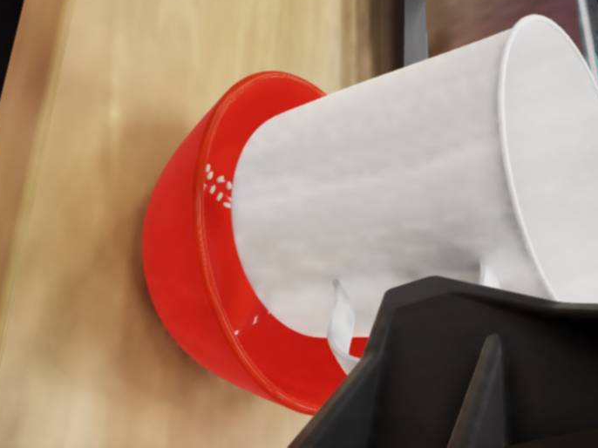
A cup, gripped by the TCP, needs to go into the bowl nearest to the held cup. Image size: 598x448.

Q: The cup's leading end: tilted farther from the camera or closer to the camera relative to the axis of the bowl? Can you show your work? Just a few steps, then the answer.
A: Leading end at (305, 224)
50 mm back along its center line: (455, 194)
If it were straight, that would be at (460, 187)
The difference has a component of 5.8 px closer to the camera
At about 1.52 px/mm, that's 5.8 / 1.52 = 3.8 mm
Its tail end leans asin(3.8 / 50) = 4° that way, so its leading end points farther from the camera
Final answer: farther
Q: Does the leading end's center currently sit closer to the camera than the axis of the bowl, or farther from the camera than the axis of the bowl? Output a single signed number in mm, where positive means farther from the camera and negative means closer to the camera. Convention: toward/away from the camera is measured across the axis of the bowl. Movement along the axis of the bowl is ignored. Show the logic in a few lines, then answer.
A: Leading end at (305, 224), bowl at (314, 238)
Gap along the axis ≈ 7.9 mm
Pushed straight in, it lands at (284, 229)
Its miss has a component of 27.5 px closer to the camera
Scale that way ≈ 1.82 px/mm
Offset = 27.5 / 1.82 = 15.1 mm
Final answer: -15.1
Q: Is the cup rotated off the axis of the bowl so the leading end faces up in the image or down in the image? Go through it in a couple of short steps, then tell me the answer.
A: Leading end at (305, 224)
50 mm back along its center line: (455, 194)
If it were straight, that would be at (460, 187)
The difference has a component of 6.1 px down in the image
At about 3.9 px/mm, that's 6.1 / 3.9 = 1.6 mm
Its tail end leans asin(1.6 / 50) = 2° that way, so its leading end points up in the image
Final answer: up
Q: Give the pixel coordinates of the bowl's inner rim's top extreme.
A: (278, 81)
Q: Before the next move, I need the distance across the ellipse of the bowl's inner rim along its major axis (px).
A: 330
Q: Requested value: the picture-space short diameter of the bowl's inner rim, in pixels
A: 182
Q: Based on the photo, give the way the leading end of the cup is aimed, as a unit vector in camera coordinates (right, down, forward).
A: [-0.73, 0.18, 0.66]
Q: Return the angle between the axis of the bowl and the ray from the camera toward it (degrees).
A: 56
